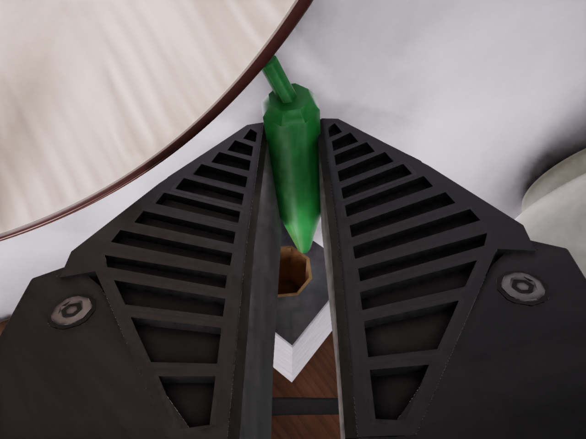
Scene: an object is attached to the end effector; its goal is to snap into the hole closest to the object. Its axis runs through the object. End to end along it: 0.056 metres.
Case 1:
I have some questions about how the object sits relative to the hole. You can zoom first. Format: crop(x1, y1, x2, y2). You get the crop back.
crop(210, 140, 410, 340)
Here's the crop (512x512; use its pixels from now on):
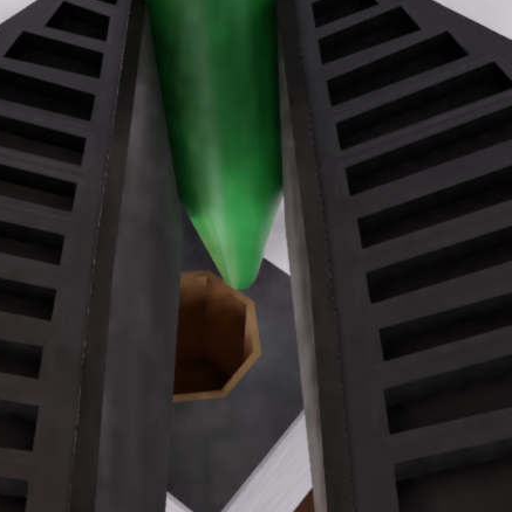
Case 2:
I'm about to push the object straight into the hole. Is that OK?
Not yet. Swing the object's rear end 5° right and 6° towards the camera, pivoting on its leading end. Move the object 0.51 cm left and 0.43 cm towards the camera. Then guide it straight in.
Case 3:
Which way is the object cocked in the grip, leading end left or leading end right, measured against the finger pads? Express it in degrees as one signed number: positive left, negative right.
0
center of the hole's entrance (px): (187, 334)
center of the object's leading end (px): (240, 278)
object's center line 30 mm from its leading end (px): (220, 70)
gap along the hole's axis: 0.39 cm
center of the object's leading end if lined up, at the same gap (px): (187, 317)
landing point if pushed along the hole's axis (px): (239, 296)
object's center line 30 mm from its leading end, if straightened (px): (250, 101)
